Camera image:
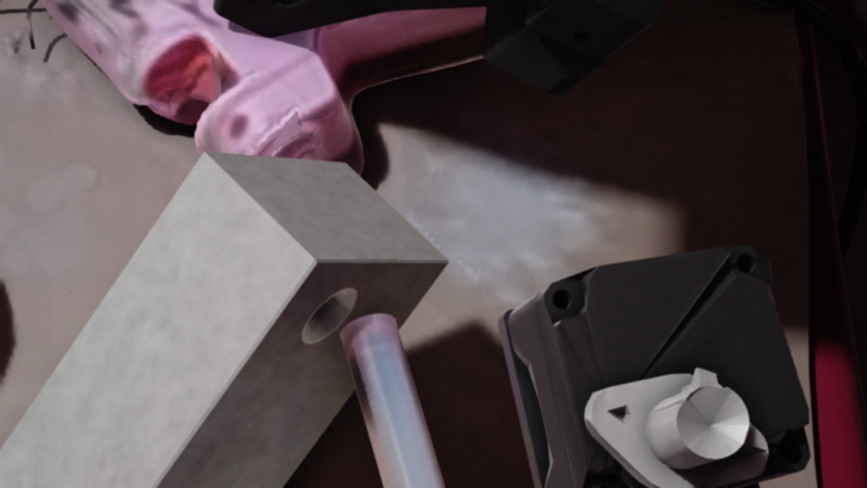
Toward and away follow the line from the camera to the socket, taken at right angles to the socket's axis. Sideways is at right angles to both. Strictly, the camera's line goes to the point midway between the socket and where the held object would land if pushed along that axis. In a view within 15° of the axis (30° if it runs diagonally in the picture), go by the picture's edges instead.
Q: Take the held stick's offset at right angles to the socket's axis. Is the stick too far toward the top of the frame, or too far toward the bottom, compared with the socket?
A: Too far toward the top

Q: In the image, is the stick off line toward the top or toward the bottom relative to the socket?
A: Toward the top

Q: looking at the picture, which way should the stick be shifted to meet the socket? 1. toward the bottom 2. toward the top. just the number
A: 1

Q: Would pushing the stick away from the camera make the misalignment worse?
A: Yes

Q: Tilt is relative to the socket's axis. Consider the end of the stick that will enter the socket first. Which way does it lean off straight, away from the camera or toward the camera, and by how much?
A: Away from the camera, 7°

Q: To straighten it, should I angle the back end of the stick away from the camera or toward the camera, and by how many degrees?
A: Away from the camera, 7 degrees

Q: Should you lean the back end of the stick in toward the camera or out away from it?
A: away

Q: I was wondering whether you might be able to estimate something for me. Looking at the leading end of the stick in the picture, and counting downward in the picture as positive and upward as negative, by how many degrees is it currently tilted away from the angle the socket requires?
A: -26°

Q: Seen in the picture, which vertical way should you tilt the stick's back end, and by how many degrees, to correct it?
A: Up, 26°
